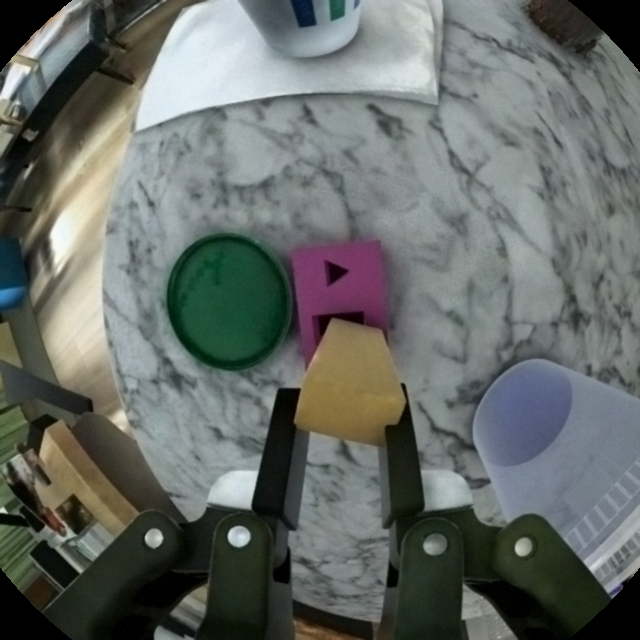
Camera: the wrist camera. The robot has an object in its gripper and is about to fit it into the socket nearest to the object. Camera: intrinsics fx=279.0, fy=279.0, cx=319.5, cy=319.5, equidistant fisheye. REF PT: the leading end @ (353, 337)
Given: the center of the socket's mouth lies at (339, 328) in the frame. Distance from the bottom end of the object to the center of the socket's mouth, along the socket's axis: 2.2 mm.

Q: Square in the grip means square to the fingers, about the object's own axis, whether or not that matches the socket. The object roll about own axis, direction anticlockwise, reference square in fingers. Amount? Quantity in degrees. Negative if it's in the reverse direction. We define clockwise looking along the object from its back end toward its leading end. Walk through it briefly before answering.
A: Across its leading end, its midline runs from (328, 331) to (378, 343)
Square in the fingers, that would run from (328, 337) to (378, 336)
So it's rolled about 15° clockwise
Answer: -15

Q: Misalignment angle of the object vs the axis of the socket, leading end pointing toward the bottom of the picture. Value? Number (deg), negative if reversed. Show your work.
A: Leading end at (353, 337)
50 mm back along its center line: (351, 377)
If it were straight, that would be at (353, 376)
The difference has a component of 1.3 px toward the bottom of the picture
At about 2.87 px/mm, that's 1.3 / 2.87 = 0.5 mm
Its back end leans asin(0.5 / 50) = 1° that way, so its leading end points toward the top of the picture
Answer: -1

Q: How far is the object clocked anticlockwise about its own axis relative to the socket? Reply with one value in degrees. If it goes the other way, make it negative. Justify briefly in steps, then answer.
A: Across its leading end, its midline runs from (328, 331) to (378, 343)
Matched to the socket, that would run from (328, 339) to (378, 335)
So it's rolled about 19° clockwise
Answer: -19

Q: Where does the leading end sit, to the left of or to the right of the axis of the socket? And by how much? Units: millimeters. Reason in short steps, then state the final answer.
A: Leading end at (353, 337), socket at (339, 328)
Gap along the axis ≈ 2.2 mm
Pushed straight in, it lands at (353, 336)
Its miss has a component of 14.3 px to the right
Scale that way ≈ 2.0 px/mm
Offset = 14.3 / 2.0 = 7.2 mm
Answer: 7.2 mm right

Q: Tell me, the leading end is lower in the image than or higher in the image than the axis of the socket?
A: Lower

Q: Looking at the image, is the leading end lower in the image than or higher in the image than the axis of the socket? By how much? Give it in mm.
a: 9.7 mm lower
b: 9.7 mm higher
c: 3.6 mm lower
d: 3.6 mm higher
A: c

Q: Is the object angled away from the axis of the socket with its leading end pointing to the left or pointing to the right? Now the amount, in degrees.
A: 1 deg right
